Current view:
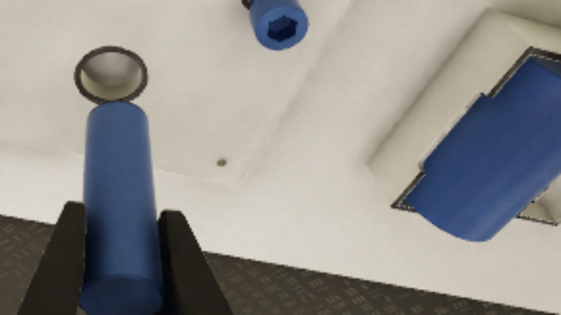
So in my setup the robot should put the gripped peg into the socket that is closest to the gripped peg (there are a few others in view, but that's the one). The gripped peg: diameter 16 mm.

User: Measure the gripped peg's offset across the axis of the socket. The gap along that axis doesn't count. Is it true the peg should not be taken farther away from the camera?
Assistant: No

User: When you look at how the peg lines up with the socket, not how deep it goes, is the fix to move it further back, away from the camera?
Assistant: Yes

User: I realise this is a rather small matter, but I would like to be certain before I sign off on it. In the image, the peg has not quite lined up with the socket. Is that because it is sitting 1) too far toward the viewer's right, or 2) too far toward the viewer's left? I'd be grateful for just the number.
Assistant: 1

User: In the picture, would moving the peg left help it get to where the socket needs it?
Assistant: Yes

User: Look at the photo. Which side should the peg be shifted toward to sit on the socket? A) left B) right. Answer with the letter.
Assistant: A
